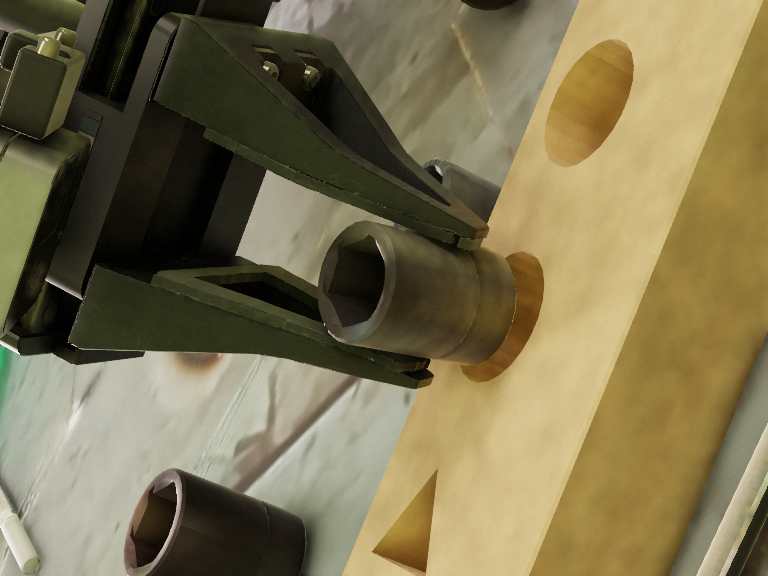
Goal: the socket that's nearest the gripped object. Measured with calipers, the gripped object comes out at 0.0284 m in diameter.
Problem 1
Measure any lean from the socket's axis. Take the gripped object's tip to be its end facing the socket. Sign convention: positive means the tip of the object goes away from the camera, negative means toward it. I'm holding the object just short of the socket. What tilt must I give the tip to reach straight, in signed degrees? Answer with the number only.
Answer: -12
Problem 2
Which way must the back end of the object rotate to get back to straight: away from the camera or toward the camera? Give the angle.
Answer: Away from the camera, 12°
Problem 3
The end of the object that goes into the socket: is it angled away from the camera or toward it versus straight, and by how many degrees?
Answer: Away from the camera, 12°
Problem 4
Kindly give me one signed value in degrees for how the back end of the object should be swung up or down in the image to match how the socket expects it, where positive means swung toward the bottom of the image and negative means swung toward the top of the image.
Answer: -10°
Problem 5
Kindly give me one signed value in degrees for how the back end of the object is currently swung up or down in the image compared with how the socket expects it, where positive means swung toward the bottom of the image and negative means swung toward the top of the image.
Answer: +10°
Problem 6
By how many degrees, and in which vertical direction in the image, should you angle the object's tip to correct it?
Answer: 10° down
